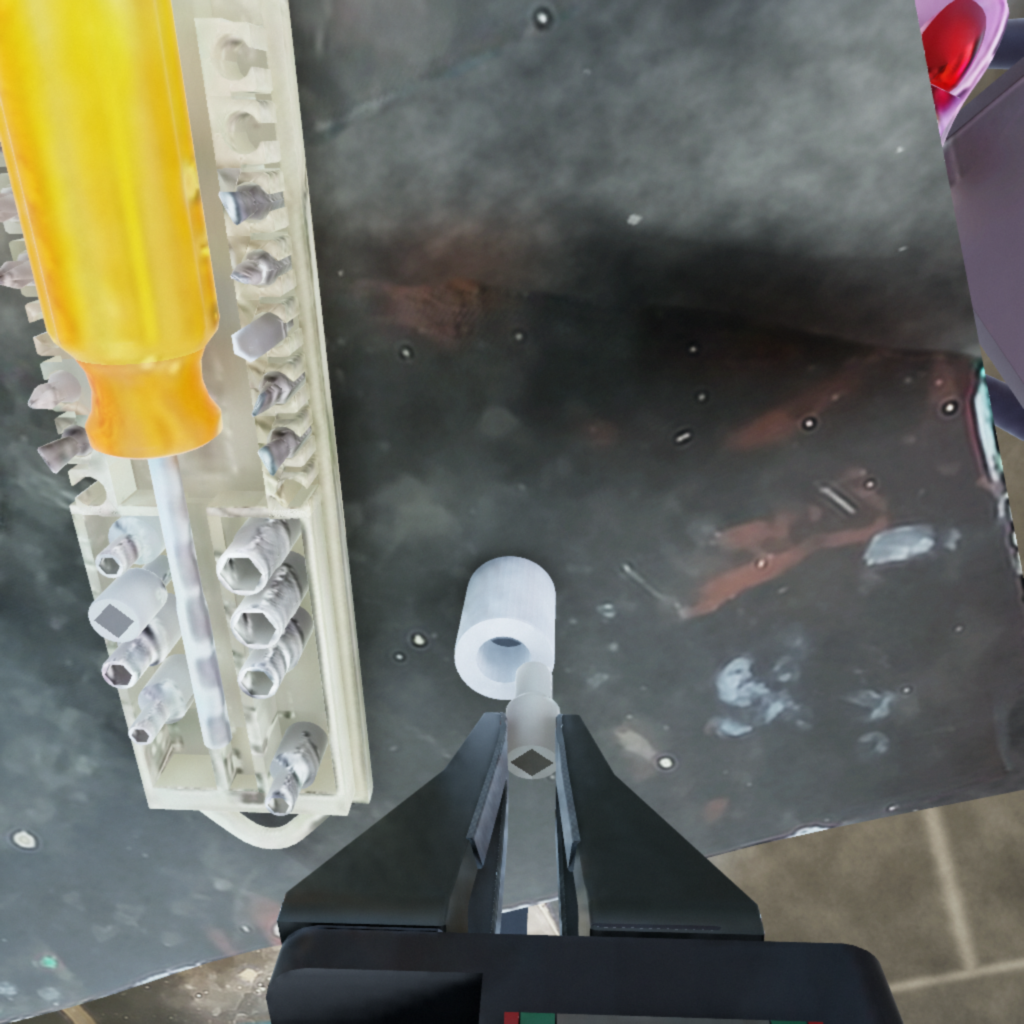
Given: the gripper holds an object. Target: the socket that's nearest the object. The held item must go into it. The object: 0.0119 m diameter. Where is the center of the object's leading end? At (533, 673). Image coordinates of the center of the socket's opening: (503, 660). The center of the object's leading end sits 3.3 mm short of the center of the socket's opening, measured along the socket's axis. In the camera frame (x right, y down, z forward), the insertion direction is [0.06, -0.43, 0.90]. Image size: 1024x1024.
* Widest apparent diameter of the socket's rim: 56 px
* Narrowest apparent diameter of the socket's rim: 46 px
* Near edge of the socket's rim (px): (505, 636)
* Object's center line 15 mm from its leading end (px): (532, 724)
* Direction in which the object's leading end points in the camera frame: [0.04, -0.59, 0.81]
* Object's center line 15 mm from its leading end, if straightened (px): (531, 715)
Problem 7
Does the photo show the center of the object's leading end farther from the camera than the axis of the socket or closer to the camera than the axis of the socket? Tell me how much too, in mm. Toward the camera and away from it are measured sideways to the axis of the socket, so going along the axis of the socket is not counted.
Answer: 1 mm farther
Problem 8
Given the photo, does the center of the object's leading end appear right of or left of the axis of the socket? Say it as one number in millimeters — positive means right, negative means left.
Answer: 7
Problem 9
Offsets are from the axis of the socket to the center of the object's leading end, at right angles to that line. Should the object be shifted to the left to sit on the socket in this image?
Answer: Yes
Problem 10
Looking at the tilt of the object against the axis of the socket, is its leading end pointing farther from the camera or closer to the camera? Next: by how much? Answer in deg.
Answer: 11° closer
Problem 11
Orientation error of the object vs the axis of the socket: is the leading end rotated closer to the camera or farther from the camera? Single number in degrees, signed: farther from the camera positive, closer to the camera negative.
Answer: -11
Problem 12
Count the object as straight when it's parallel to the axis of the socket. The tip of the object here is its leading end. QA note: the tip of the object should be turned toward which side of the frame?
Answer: Right
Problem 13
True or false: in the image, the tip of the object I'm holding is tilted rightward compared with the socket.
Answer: False
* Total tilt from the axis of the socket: 11°
